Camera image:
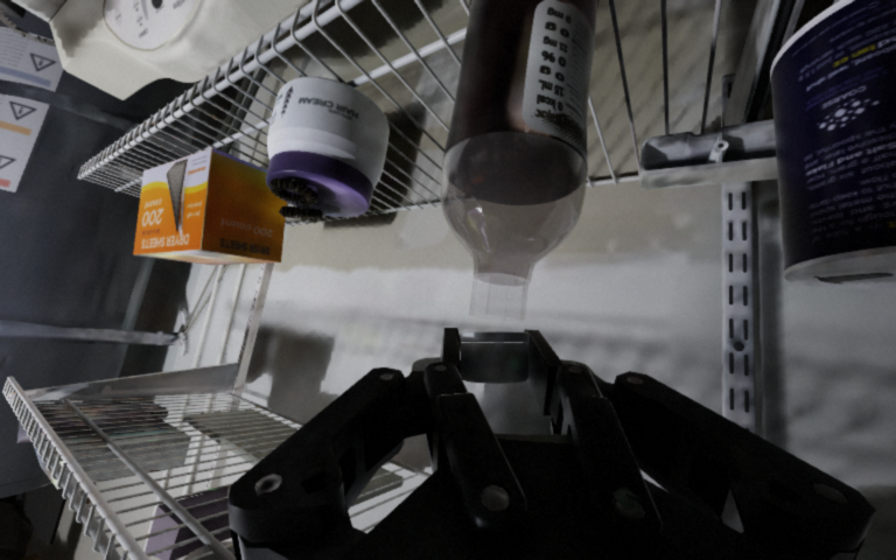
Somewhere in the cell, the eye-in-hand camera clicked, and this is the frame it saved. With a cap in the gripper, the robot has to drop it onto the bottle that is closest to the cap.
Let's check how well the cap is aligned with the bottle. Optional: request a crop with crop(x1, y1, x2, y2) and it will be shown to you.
crop(440, 280, 560, 400)
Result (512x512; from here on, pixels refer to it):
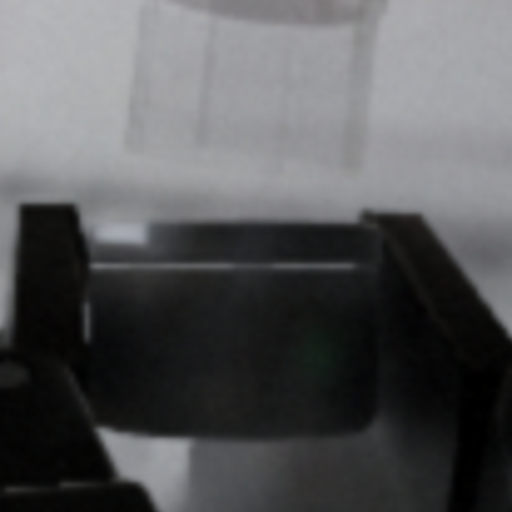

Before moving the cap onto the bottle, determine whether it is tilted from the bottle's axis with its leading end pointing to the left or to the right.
Left

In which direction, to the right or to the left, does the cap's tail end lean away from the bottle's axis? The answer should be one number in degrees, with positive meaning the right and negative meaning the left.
8

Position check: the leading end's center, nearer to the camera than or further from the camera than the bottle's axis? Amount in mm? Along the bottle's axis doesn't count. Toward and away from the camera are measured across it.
Hard to tell from this view: probably between 15.0 mm nearer and 10.0 mm further. A closer look or another angle would help.

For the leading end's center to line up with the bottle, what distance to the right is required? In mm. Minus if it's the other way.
0.2
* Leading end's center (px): [231, 226]
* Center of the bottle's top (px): [240, 164]
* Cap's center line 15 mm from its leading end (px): [234, 371]
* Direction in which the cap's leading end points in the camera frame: [0.01, -0.98, 0.19]
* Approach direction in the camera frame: [0.14, -0.97, 0.18]
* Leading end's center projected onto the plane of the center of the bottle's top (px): [238, 163]
